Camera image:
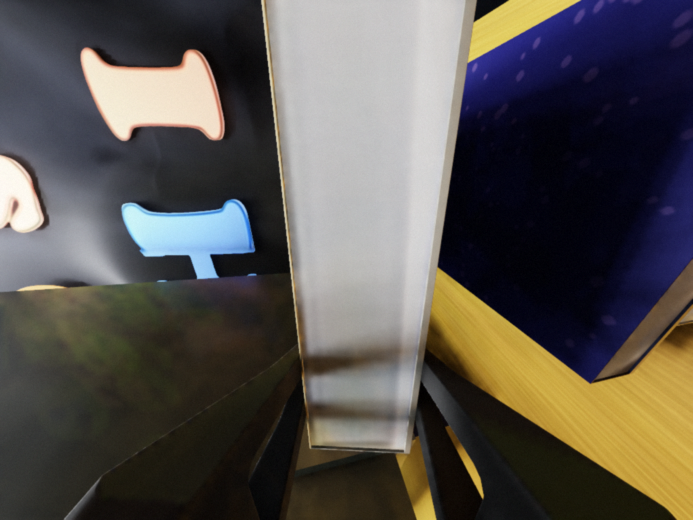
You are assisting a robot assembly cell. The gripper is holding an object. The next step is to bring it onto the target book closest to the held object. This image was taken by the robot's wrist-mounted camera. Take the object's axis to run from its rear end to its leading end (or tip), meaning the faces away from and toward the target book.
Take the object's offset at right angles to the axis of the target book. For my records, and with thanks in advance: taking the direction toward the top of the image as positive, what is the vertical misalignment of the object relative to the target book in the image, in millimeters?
-32.6 mm
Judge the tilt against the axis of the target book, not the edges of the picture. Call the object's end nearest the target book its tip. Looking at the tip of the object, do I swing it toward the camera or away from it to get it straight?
Away
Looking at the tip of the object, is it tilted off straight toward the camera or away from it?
Toward
